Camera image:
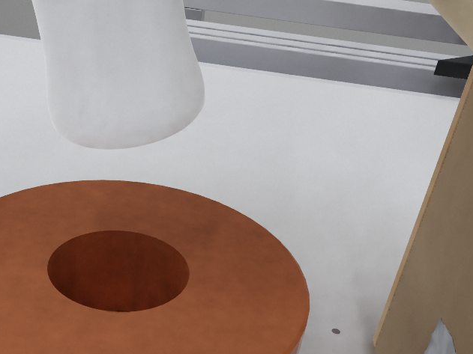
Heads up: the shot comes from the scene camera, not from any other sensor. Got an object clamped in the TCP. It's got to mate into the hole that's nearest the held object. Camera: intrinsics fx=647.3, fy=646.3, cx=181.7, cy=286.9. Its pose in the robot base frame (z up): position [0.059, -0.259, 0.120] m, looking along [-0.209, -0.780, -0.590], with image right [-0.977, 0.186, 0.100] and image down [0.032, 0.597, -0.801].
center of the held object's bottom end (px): (129, 112)
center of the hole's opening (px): (119, 267)
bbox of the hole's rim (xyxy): [47, 230, 189, 311]
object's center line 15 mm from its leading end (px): (115, 37)
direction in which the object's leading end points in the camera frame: [0.12, 0.73, 0.67]
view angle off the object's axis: 63.6°
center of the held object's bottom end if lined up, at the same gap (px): (127, 118)
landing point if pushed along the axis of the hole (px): (121, 260)
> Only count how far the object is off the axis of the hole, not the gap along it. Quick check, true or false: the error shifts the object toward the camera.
False
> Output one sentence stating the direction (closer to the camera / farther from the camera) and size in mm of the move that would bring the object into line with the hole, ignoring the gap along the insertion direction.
Move it 3 mm closer to the camera.
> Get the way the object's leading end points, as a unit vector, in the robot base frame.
[-0.23, -0.06, -0.97]
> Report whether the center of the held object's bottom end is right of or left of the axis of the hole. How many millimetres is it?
0 mm
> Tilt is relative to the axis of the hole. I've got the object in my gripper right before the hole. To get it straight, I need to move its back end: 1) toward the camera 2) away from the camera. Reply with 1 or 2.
2
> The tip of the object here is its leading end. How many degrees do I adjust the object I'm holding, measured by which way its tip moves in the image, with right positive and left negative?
-12.7°
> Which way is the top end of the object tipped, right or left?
It's tipped left.
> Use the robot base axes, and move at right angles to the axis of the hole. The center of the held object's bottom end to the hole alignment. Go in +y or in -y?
+y
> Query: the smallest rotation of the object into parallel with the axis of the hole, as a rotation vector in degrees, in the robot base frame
[4, -13, 0]
